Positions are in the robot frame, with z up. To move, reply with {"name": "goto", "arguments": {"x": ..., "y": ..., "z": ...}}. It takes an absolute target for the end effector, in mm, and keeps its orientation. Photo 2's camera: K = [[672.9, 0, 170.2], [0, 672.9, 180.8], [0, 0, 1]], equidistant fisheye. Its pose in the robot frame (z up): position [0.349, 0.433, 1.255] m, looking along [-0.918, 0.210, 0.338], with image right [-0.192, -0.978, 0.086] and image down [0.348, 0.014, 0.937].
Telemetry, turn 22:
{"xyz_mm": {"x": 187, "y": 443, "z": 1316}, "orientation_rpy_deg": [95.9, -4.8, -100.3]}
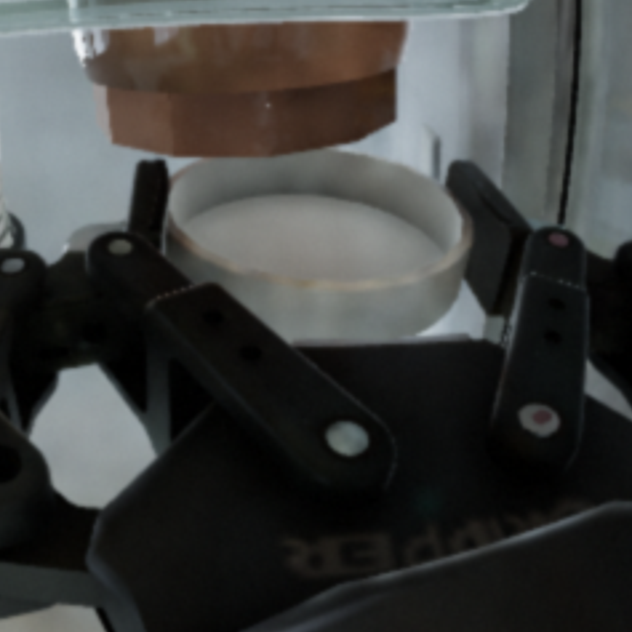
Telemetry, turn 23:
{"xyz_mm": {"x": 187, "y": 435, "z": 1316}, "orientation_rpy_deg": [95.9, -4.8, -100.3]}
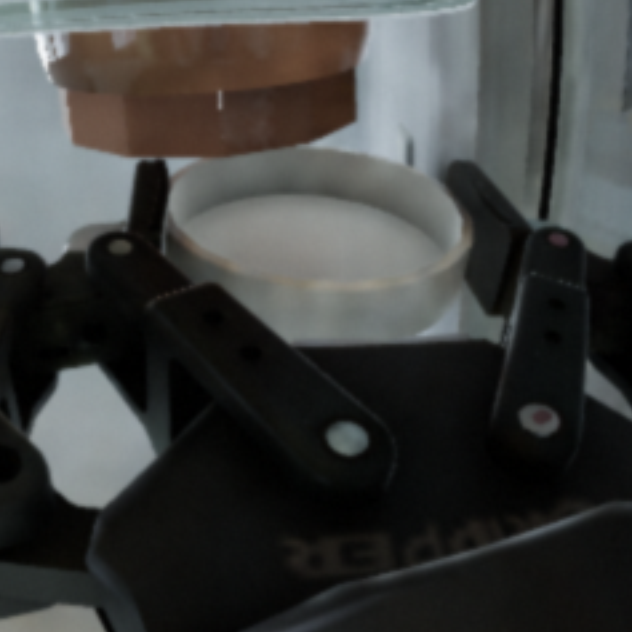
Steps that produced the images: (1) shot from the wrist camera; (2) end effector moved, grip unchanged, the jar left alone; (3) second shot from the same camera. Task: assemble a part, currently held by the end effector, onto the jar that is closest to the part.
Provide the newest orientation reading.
[95.9, -4.8, -100.3]
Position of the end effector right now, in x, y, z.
{"x": 187, "y": 435, "z": 1316}
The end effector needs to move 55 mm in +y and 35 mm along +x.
{"name": "goto", "arguments": {"x": 222, "y": 490, "z": 1316}}
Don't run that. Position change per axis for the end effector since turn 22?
{"x": 0, "y": -8, "z": 0}
